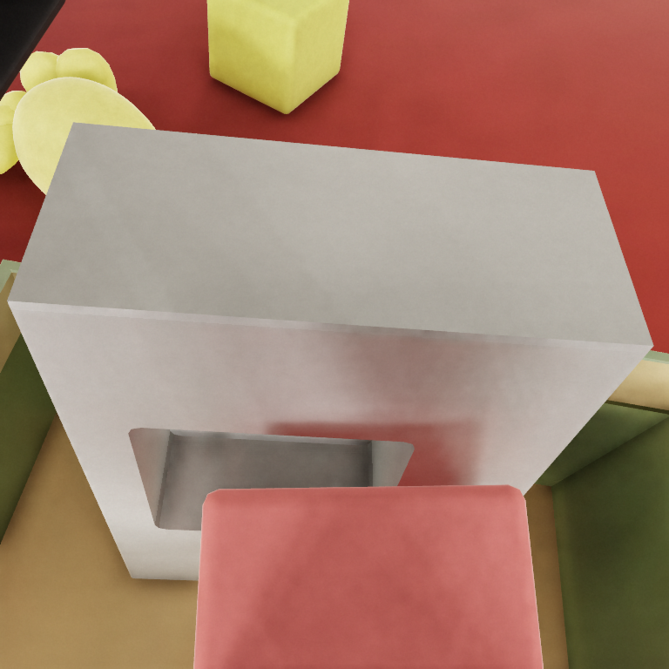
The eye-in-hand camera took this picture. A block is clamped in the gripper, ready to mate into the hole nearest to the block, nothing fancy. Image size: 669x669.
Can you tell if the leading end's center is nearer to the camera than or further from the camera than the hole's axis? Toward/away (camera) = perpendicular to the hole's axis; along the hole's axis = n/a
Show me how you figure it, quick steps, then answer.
Leading end at (361,502), hole at (269,491)
Gap along the axis ≈ 8.2 mm
Pushed straight in, it lands at (360,469)
Its miss has a component of 23.2 px nearer to the camera
Scale that way ≈ 1.66 px/mm
Offset = 23.2 / 1.66 = 14.0 mm
=> nearer
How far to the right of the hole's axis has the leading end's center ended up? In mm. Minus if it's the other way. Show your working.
Leading end at (361,502), hole at (269,491)
Gap along the axis ≈ 8.2 mm
Pushed straight in, it lands at (360,469)
Its miss has a component of 90.6 px to the right
Scale that way ≈ 4.05 px/mm
Offset = 90.6 / 4.05 = 22.4 mm
=> 22.4
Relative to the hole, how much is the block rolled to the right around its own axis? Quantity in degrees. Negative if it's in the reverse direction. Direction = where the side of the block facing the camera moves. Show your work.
Across its leading end, its midline runs from (231,504) to (493,500)
Matched to the hole, that would run from (229,502) to (488,503)
So it's rolled about 8° to the left
=> -8
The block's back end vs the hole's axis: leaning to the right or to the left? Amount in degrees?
1° right
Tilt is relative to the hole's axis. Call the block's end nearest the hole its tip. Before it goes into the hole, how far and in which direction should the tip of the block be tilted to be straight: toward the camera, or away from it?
16° away from the camera
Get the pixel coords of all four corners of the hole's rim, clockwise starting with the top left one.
(126,426), (417,442), (373,537), (155,529)
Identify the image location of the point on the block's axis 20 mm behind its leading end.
(363,595)
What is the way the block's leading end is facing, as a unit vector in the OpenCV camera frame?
[-0.01, -0.94, 0.35]
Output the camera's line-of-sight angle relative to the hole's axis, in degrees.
67
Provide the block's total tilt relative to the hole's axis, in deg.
16
